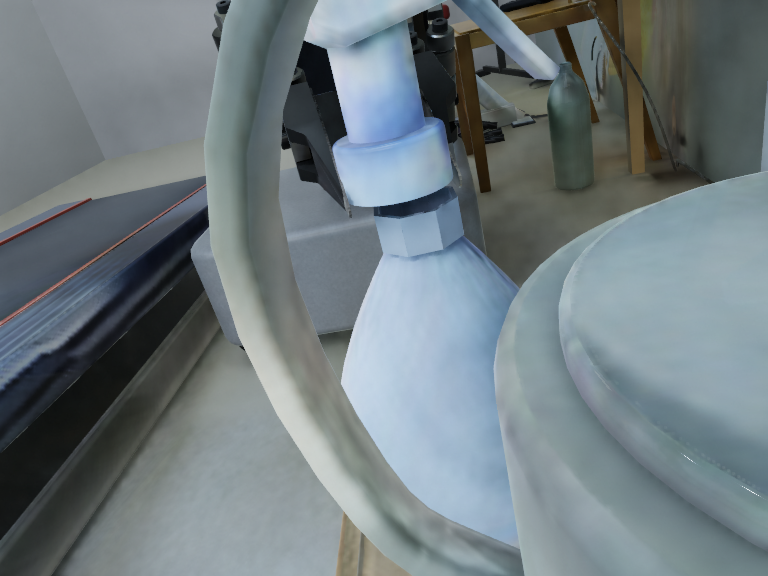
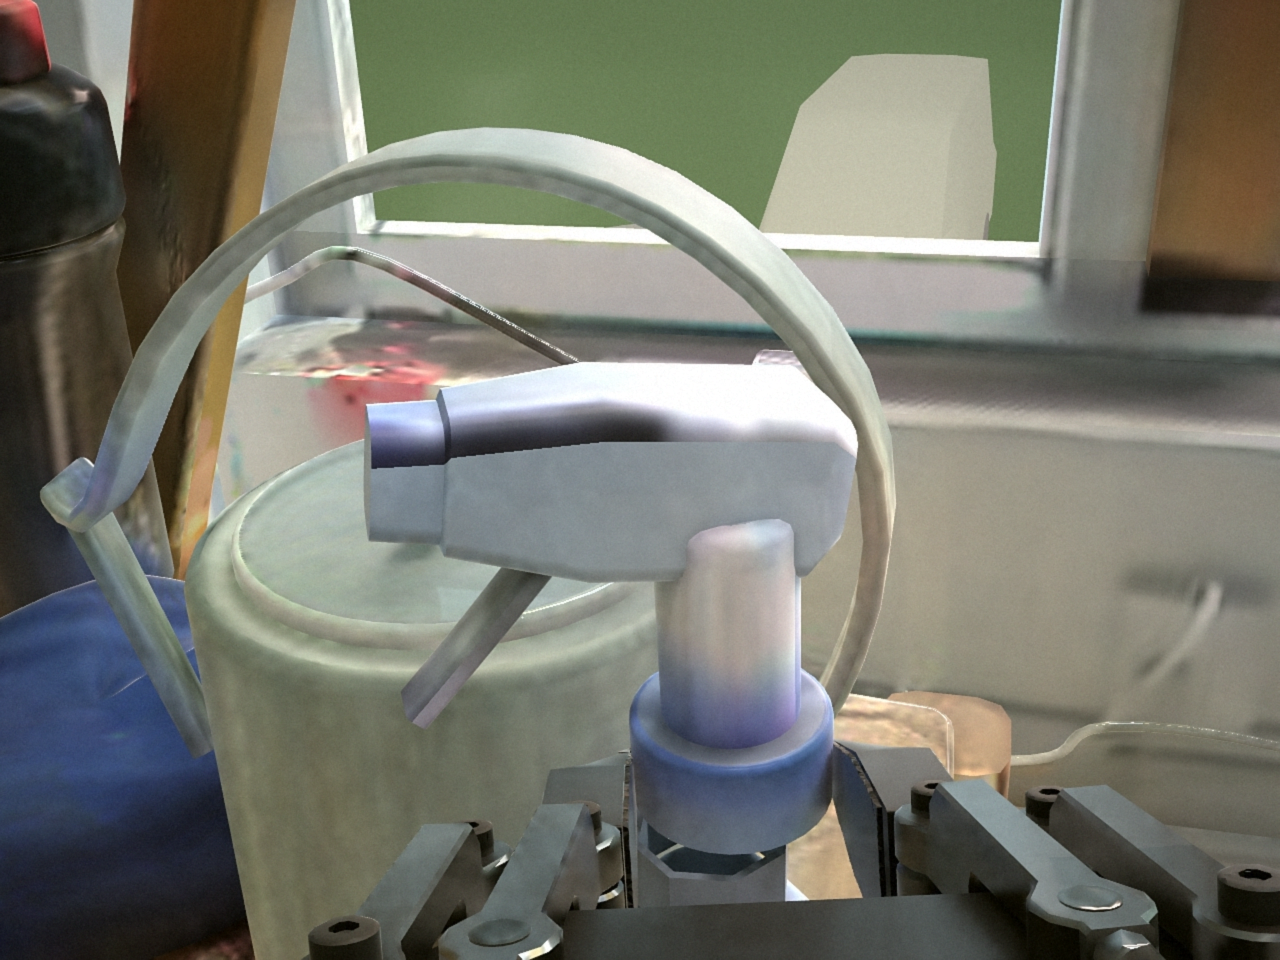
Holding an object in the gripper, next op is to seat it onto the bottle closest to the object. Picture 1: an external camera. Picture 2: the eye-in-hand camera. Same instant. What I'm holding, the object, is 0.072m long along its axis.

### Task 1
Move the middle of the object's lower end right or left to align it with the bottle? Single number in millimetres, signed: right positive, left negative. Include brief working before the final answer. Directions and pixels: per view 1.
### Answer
Lower end at [398, 186], bottle at [413, 200]
Gap along the axis ≈ 6.4 mm
Pushed straight on, it lands at [403, 206]
Its miss has a component of 11.7 px left
Scale that way ≈ 3.34 px/mm
Offset = 11.7 / 3.34 = 3.5 mm
=> 3.5

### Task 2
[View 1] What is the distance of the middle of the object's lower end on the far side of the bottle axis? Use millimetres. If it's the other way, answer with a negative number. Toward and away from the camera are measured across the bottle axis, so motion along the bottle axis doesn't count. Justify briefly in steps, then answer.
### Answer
View 1: lower end at [398, 186], bottle at [413, 200]
View 2: lower end at [732, 785], bottle at [710, 826]
Let g be the gap along the axis, d the offset away from view 1's camera, and s the offset to the right in view 1
s ≈ -3.5 mm
In view 1 it looks 5.2 mm out along the axis: 0.95 g + 0.32 d = 5.2
In view 2 it looks 6.4 mm out along the axis: 0.76 g - 0.65 d + 0.07 s = 6.4
Solving: g = 6.4 mm, d = -2.7 mm
=> -2.7

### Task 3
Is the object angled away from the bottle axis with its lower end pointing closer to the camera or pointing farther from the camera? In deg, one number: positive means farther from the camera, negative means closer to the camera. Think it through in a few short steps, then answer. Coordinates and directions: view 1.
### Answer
If it were straight, the object would be seen about 73° from end-on
It's seen about 74° from end-on
Its upper end leans 74 - 73 = 1° farther from the camera, so its lower end points closer to the camera
=> -1

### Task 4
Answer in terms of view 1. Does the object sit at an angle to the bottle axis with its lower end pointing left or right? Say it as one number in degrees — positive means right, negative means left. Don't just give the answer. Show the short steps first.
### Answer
Lower end at [398, 186]
30 mm back along its center line: [376, 79]
If it were straight, that would be at [374, 80]
The difference has a component of 1.8 px right
At about 3.72 px/mm, that's 1.8 / 3.72 = 0.5 mm
Its upper end leans asin(0.5 / 30) = 1° that way, so its lower end points left
=> -1
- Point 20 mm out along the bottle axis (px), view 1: [399, 135]
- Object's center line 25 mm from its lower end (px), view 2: [729, 657]
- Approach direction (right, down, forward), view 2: [0.03, 0.90, 0.44]
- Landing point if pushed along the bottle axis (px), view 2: [732, 816]

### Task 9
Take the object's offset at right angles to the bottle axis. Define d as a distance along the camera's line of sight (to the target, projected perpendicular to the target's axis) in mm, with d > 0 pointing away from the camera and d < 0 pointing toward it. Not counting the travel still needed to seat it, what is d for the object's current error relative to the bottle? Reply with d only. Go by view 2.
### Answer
2.4
